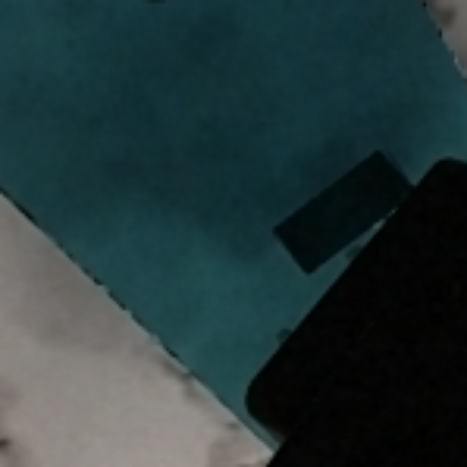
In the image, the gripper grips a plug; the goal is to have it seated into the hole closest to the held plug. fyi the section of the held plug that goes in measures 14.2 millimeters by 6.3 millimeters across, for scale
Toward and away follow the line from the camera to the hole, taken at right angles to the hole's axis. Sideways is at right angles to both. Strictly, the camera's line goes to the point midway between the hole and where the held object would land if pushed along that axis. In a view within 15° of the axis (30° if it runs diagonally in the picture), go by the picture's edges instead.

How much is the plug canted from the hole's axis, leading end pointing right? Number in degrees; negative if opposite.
-18

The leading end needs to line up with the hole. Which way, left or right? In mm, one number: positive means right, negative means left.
8.8

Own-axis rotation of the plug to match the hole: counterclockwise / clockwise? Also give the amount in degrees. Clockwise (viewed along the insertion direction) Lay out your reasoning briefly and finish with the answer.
Across its leading end, its midline runs from [281, 346] to [358, 255]
Matched to the hole, that would run from [281, 346] to [359, 256]
So it's rolled about 1° counterclockwise
=> clockwise, 1 deg

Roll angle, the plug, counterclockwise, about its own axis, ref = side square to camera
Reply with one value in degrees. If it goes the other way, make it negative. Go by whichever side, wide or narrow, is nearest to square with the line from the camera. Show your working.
Across its leading end, its midline runs from [281, 346] to [358, 255]
Square to the camera, that would run from [294, 355] to [346, 246]
So it's rolled about 19° clockwise
=> -19

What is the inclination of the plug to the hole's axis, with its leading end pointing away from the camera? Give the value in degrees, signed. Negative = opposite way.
8
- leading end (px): [320, 300]
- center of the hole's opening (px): [345, 211]
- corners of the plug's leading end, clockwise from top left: [347, 241], [370, 269], [294, 360], [269, 333]
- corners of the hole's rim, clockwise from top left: [270, 231], [385, 144], [417, 192], [307, 276]
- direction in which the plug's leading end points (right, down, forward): [-0.67, -0.22, 0.71]
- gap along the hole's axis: 8.3 mm
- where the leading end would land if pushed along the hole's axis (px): [293, 262]
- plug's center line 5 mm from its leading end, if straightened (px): [338, 325]
